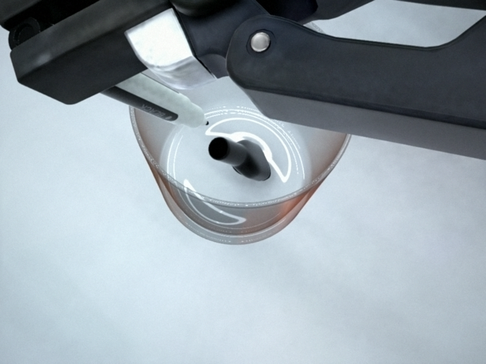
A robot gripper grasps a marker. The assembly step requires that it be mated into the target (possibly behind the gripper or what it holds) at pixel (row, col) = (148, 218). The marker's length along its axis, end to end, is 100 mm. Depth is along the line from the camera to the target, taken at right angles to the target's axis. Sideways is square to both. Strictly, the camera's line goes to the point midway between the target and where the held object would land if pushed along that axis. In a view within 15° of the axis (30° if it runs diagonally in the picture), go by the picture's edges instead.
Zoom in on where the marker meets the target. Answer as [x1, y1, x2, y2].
[160, 70, 270, 180]
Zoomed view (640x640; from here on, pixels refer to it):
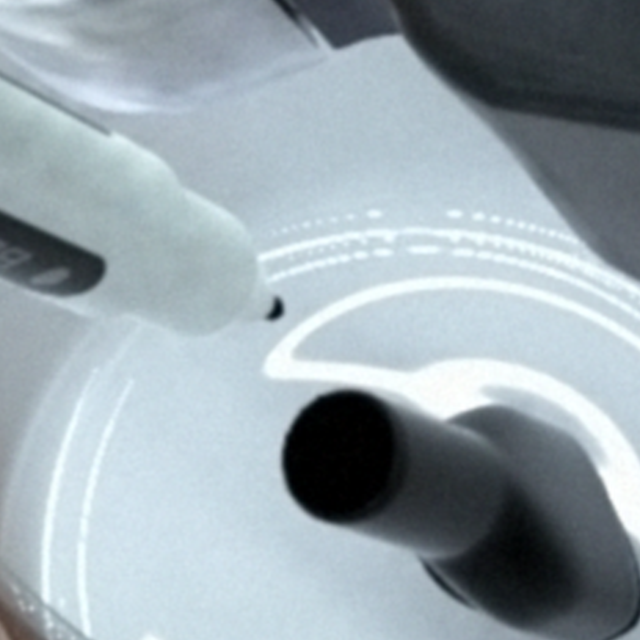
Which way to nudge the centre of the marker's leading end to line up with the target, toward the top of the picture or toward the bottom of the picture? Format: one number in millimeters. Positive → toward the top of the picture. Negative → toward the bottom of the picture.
-7.8
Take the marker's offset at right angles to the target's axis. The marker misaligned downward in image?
No
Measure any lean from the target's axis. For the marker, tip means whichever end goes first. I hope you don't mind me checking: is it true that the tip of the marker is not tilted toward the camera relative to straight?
Yes
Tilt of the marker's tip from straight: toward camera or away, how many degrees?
Away, 4°
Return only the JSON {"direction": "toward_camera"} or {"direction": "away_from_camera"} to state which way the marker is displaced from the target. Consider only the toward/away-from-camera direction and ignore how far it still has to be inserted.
{"direction": "toward_camera"}
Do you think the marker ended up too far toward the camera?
Yes
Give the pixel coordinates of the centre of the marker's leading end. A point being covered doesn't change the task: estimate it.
[284, 314]
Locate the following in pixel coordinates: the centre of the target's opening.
[340, 455]
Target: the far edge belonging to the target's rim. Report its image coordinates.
[291, 435]
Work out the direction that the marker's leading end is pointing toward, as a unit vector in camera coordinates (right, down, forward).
[0.35, 0.09, 0.93]
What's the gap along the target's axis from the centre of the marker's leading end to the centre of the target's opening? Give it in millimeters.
17.4 mm
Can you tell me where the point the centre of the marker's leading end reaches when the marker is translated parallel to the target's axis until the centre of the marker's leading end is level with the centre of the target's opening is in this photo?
[395, 361]
